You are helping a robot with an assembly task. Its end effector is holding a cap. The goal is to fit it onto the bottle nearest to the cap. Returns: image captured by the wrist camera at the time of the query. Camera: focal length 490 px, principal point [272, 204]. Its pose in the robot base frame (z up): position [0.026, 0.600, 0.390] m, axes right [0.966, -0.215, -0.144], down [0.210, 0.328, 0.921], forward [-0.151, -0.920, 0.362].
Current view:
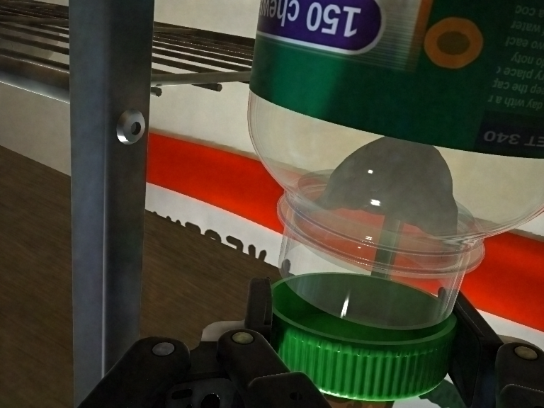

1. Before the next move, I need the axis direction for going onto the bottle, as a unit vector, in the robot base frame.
[0.00, 0.00, -1.00]
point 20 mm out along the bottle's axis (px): [349, 334]
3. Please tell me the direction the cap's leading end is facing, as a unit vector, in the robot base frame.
[-0.12, -0.17, -0.98]
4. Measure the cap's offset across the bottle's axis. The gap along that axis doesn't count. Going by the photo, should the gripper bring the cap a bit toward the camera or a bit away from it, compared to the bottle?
A bit toward the camera, 9 mm.
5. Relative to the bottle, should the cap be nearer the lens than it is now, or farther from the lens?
Nearer
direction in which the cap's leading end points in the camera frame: [0.06, -0.98, -0.18]
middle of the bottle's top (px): [363, 277]
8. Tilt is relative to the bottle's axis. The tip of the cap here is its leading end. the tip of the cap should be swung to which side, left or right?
right
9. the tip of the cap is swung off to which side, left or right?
left
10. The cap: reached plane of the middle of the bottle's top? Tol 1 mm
no
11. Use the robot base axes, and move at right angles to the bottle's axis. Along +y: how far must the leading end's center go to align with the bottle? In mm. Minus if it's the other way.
+9
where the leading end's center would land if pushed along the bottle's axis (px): [366, 263]
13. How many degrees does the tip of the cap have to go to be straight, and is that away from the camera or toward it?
10°, toward the camera
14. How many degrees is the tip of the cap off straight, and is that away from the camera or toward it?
10°, away from the camera
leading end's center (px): [357, 301]
